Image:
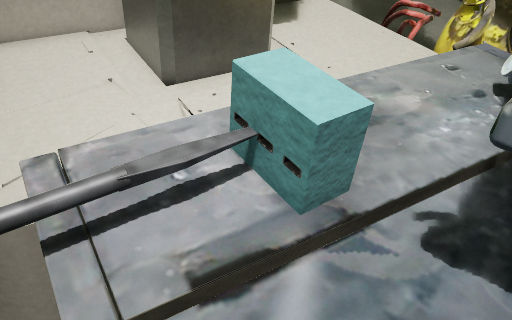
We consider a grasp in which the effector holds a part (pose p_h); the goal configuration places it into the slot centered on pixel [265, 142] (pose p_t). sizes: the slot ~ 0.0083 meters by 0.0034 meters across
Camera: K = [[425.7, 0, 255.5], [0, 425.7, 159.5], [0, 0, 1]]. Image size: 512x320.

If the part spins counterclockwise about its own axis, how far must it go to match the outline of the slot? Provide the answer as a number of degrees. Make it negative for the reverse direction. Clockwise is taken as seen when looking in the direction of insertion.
1
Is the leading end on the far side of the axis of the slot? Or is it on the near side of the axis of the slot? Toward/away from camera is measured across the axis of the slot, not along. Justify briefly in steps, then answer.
Leading end at x=253, y=130, slot at x=265, y=142
Gap along the axis ≈ 0.7 mm
Pushed straight in, it lands at x=255, y=130
Its miss has a component of 4.9 px to the far side
Scale that way ≈ 1.42 px/mm
Offset = 4.9 / 1.42 = 3.5 mm
Answer: Far side
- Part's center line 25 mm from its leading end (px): x=193, y=152
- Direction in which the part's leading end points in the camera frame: [0.81, -0.32, 0.50]
